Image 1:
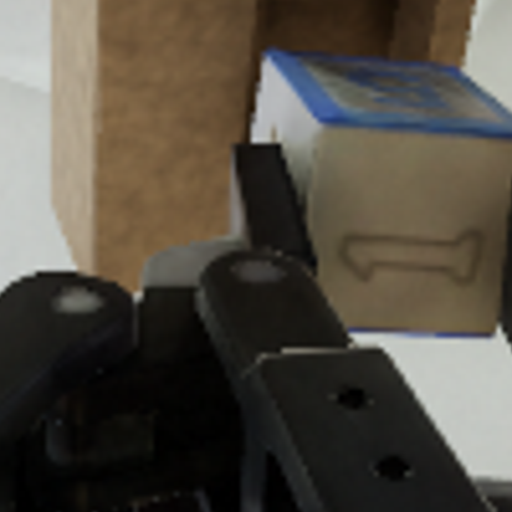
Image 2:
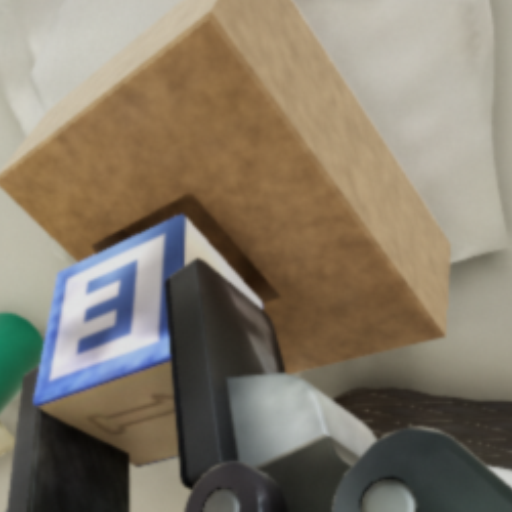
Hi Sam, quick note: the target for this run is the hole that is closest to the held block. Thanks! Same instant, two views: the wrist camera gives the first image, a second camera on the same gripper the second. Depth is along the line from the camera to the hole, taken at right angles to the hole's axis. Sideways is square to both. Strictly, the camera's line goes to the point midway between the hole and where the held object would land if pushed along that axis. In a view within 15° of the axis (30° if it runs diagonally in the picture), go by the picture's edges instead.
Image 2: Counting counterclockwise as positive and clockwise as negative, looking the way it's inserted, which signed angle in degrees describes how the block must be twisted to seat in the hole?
8°
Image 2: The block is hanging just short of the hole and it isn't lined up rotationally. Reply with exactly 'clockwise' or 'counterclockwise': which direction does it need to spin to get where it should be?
counterclockwise
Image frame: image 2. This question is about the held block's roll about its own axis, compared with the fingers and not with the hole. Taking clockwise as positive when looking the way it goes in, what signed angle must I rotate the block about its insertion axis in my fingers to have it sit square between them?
-7°
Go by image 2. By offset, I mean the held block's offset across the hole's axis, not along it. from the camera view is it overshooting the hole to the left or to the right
to the left
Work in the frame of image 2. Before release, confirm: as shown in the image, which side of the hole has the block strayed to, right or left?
Left
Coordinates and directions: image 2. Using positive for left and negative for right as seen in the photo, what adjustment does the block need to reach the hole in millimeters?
-2.8 mm
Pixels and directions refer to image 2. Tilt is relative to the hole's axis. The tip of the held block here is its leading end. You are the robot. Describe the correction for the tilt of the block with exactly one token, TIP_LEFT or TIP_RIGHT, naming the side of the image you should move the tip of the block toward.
TIP_RIGHT
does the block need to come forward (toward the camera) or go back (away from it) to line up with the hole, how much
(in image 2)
back, 6.9 mm
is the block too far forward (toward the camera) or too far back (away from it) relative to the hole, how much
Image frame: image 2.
too far forward, 6.9 mm
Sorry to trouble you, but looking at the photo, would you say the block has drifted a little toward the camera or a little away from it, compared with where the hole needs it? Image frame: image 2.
toward
